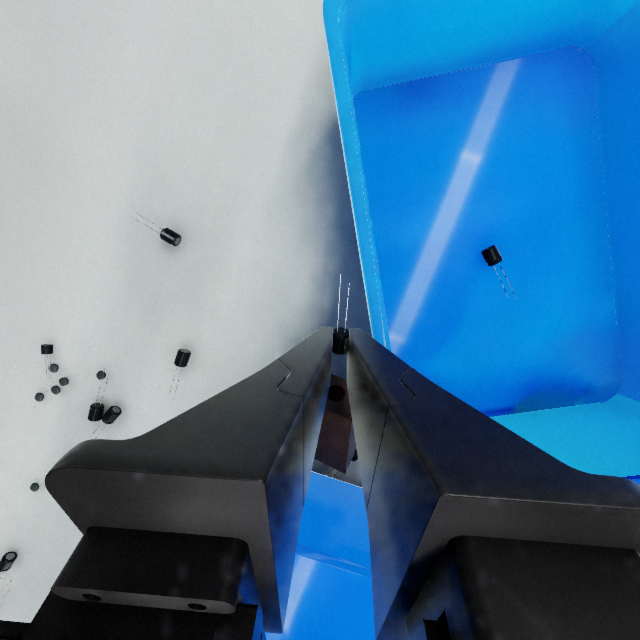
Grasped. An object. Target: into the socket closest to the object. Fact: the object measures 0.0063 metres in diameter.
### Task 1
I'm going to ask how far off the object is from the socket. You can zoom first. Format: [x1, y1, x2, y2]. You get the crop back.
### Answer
[260, 260, 420, 420]
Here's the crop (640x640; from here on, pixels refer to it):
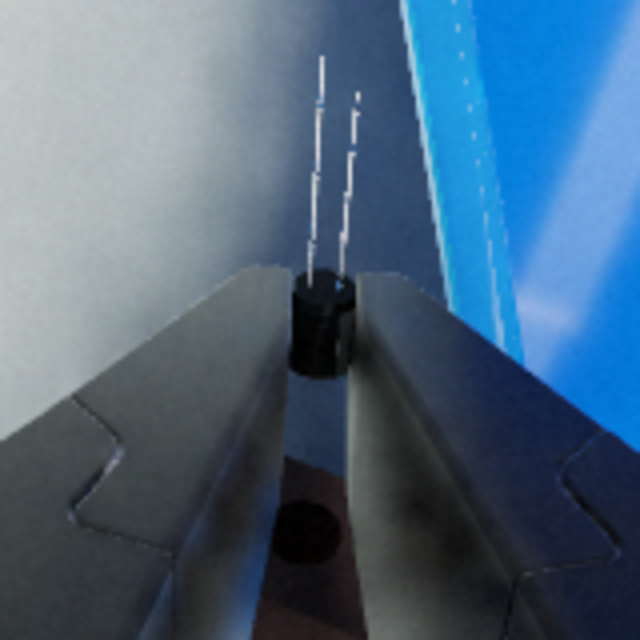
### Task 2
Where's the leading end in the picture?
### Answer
(318, 361)
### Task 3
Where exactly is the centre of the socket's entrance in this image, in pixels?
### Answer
(303, 532)
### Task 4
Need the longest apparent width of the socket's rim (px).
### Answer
79 px
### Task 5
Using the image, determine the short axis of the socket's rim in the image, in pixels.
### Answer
64 px
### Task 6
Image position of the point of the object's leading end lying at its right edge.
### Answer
(356, 364)
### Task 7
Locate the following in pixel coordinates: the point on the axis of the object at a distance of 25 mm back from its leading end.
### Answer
(339, 102)
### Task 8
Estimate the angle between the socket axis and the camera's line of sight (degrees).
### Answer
38°
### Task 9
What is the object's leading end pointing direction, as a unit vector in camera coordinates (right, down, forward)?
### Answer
[-0.03, 0.84, 0.54]
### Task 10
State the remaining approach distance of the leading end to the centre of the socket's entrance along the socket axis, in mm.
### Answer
22 mm
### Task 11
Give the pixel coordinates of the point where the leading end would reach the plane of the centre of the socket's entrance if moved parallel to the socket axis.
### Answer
(307, 520)
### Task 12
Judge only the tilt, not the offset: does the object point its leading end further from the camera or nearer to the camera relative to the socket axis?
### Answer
Nearer
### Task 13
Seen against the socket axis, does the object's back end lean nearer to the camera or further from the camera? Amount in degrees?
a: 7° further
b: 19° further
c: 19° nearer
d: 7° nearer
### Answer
a
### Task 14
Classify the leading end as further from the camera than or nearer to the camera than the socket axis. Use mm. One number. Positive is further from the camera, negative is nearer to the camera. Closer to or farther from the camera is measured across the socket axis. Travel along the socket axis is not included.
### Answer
2
